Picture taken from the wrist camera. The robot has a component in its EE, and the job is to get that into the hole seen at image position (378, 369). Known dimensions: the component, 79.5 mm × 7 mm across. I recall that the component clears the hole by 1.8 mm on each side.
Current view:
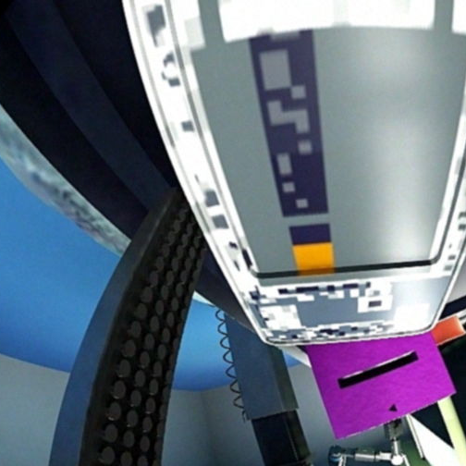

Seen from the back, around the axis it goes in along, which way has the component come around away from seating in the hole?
Clockwise
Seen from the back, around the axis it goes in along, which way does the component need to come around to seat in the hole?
Counterclockwise
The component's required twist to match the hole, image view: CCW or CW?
CCW
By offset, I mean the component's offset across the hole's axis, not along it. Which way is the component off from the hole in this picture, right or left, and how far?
Left, 25 mm
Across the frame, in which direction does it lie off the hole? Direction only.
left
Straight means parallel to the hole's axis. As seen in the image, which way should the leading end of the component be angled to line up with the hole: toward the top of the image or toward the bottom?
top
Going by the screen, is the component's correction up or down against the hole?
The correction is down on the screen.
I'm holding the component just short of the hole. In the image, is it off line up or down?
up
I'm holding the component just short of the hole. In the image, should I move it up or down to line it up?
down
